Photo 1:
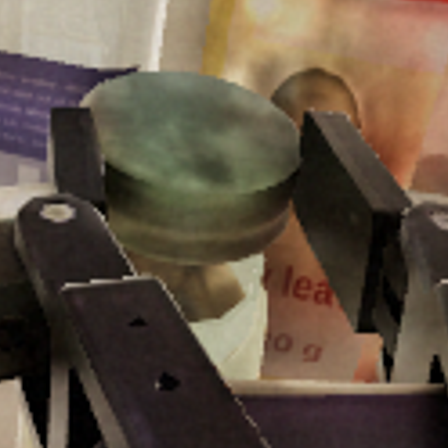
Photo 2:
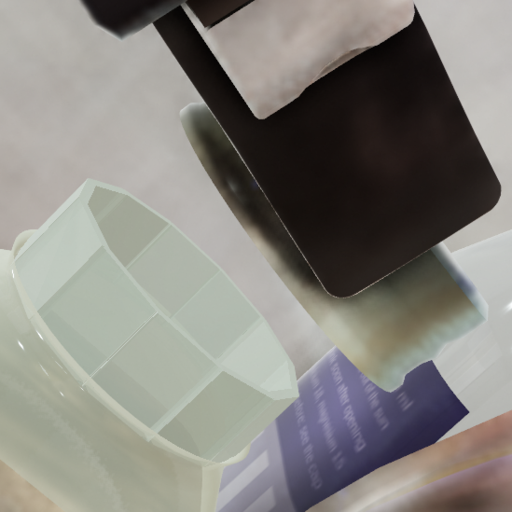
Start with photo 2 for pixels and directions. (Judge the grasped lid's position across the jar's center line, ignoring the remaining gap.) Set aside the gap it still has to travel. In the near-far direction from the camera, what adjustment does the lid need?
Move it nearer the camera.
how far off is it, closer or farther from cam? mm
farther, 1.6 mm
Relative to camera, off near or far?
Far
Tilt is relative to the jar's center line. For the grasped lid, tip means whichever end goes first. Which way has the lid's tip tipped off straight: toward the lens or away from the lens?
Toward the lens, by 1.8°.
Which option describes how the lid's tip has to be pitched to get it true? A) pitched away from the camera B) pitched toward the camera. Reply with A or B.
A
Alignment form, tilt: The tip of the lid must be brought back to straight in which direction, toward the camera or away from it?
The tip must be brought back 1.8° away from the camera.
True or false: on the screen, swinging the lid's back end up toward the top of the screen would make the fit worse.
False
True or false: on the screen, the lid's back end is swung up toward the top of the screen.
False
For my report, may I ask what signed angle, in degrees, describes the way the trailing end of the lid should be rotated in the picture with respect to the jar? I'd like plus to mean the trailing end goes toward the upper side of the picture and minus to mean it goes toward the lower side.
+7.5°
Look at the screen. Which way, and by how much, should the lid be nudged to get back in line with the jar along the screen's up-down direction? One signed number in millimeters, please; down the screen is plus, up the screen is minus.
-5.1 mm
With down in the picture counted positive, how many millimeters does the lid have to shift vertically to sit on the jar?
-5.1 mm
